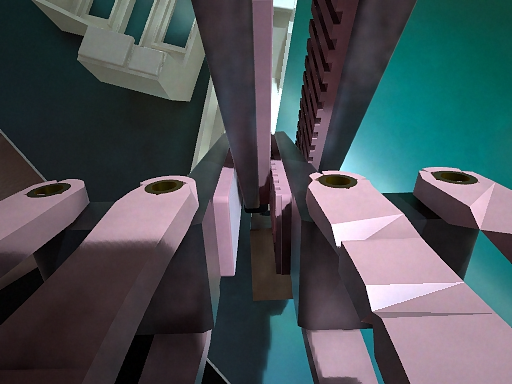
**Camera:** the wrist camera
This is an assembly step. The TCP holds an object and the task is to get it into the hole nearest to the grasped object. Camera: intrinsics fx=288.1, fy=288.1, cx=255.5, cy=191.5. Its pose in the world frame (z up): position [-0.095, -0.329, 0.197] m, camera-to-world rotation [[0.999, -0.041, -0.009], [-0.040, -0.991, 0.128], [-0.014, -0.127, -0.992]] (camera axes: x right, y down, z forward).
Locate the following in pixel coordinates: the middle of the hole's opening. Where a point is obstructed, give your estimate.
x=278, y=212
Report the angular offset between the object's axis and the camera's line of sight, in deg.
71
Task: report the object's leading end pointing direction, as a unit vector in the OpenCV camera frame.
[0.03, 0.97, 0.25]
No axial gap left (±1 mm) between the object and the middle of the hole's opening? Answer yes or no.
yes
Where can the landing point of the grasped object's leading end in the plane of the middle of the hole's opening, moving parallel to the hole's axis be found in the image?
x=256, y=213
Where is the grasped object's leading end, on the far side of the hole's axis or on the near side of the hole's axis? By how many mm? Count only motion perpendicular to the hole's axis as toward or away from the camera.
1 mm to the near side
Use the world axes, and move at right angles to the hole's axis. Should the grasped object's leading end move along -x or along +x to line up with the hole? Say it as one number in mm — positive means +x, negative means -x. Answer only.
9
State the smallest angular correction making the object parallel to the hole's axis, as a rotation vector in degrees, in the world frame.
[-7, 0, 1]
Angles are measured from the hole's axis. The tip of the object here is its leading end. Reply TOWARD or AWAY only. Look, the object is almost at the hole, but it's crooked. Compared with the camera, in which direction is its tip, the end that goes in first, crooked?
AWAY
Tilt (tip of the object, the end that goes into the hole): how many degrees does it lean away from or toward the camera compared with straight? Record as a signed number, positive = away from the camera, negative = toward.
7°
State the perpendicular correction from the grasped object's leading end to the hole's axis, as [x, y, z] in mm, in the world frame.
[9.2, 0.1, -0.2]
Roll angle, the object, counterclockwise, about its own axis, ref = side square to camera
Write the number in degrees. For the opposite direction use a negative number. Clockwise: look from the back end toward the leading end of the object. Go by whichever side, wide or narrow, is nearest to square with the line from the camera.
6
